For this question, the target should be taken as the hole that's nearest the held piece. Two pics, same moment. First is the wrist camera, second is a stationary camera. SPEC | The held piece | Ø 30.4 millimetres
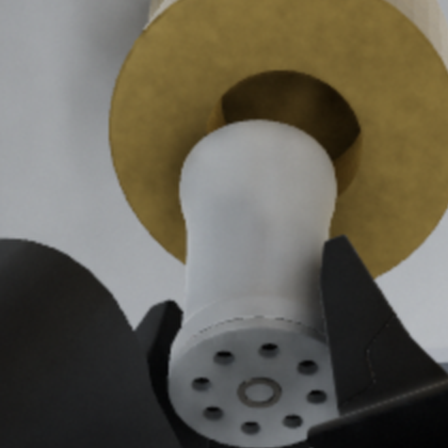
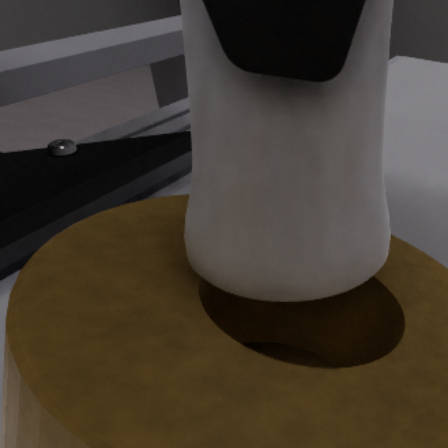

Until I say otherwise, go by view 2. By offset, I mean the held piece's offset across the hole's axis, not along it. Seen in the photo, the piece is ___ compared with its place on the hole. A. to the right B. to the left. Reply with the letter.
B

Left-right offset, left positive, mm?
4 mm

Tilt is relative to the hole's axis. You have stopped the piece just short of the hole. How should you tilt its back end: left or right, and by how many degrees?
Right, 13.6°

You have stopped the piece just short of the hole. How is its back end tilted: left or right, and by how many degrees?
Left, 13.6°

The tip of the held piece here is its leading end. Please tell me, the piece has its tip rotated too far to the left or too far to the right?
Too far to the right.

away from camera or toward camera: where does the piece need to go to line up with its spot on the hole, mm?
toward camera, 6 mm

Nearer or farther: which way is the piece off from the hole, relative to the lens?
Farther

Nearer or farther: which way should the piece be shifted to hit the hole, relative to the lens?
Nearer

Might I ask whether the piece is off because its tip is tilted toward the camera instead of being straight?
No
